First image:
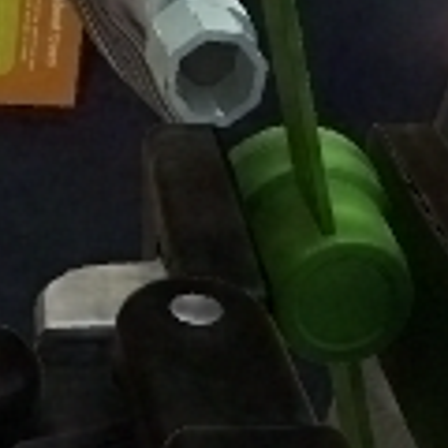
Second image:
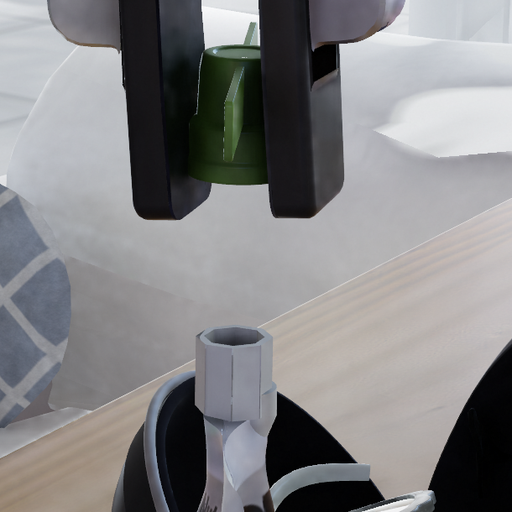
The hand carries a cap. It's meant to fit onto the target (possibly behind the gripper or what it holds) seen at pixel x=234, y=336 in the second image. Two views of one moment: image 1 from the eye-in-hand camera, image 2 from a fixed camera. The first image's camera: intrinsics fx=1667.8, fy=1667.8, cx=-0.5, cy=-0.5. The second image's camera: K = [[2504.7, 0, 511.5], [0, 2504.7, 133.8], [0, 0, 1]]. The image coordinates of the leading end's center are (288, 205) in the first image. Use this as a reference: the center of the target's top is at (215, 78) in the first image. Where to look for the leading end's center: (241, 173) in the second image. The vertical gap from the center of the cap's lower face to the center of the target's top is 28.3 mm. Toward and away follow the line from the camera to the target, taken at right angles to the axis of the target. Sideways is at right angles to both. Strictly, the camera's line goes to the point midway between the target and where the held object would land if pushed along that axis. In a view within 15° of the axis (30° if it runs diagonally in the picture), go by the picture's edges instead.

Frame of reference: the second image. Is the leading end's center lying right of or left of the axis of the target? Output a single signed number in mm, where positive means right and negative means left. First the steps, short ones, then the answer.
Leading end at (241, 173), target at (234, 336)
Gap along the axis ≈ 28.3 mm
Pushed straight on, it lands at (239, 341)
Its miss has a component of 5.0 px right
Scale that way ≈ 6.15 px/mm
Offset = 5.0 / 6.15 = 0.8 mm
=> 0.8
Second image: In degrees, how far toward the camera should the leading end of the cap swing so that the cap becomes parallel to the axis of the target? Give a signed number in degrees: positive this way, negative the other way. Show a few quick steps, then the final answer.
If it were straight, the cap would be seen about 76° from end-on
It's seen about 75° from end-on
Its tail end leans 76 - 75 = 1° toward the camera, so its leading end points away from the camera
=> 1
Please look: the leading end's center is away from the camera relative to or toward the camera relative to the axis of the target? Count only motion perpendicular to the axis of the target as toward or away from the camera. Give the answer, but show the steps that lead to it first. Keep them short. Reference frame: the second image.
The second image: leading end at (241, 173), target at (234, 336)
The first image: leading end at (288, 205), target at (215, 78)
Let g be the gap along the axis, d the offset away from the second image's camera, and s the offset to the right in the second image
s ≈ 0.8 mm
In the second image it looks 26.1 mm out along the axis: 0.95 g + 0.31 d = 26.1
In the first image it looks 14.6 mm out along the axis: 0.42 g - 0.88 d + 0.21 s = 14.6
Solving: g = 28.4 mm, d = -2.8 mm
=> Toward
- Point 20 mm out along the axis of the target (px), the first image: (255, 149)
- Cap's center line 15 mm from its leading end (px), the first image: (331, 278)
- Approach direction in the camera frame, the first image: [-0.09, -0.32, 0.94]
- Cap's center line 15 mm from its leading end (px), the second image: (243, 81)
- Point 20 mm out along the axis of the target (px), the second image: (235, 218)
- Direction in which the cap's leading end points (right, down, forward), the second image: [-0.05, 0.97, 0.24]
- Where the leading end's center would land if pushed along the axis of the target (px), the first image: (227, 98)
